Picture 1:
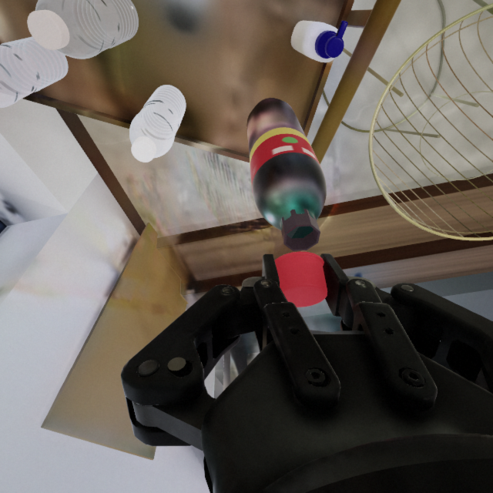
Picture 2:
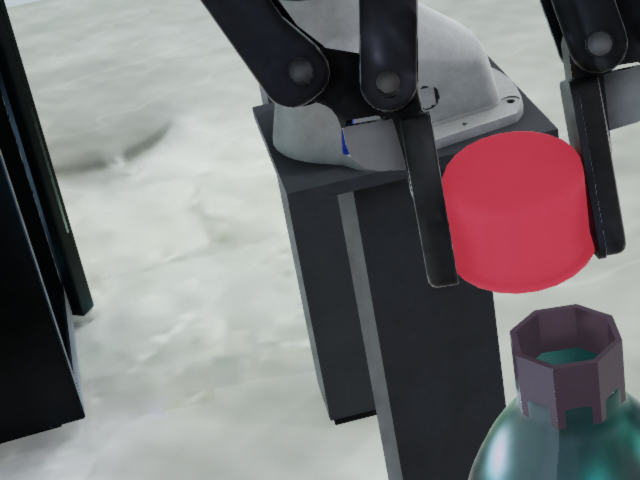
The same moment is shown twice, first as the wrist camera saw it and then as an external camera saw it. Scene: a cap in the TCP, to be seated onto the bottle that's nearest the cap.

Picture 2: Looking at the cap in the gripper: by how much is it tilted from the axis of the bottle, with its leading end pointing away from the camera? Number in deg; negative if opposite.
+10
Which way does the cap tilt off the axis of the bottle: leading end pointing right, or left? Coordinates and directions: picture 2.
Right
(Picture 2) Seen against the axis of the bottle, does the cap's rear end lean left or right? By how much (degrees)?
2° left
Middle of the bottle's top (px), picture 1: [301, 238]
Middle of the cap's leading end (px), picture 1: [297, 266]
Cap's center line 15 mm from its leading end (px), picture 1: [300, 288]
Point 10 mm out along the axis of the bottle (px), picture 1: [304, 248]
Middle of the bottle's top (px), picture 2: [564, 334]
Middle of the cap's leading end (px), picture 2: [521, 244]
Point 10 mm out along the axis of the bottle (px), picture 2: [561, 298]
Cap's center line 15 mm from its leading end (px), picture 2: [514, 191]
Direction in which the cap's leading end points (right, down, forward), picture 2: [0.21, 0.76, 0.62]
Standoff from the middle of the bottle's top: 25.6 mm
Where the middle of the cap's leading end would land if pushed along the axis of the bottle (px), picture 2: [530, 339]
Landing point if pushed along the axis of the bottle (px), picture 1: [290, 238]
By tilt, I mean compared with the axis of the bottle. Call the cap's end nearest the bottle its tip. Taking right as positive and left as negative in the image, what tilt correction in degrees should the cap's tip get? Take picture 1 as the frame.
-5°
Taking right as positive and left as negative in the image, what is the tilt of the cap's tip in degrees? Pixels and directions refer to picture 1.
5°
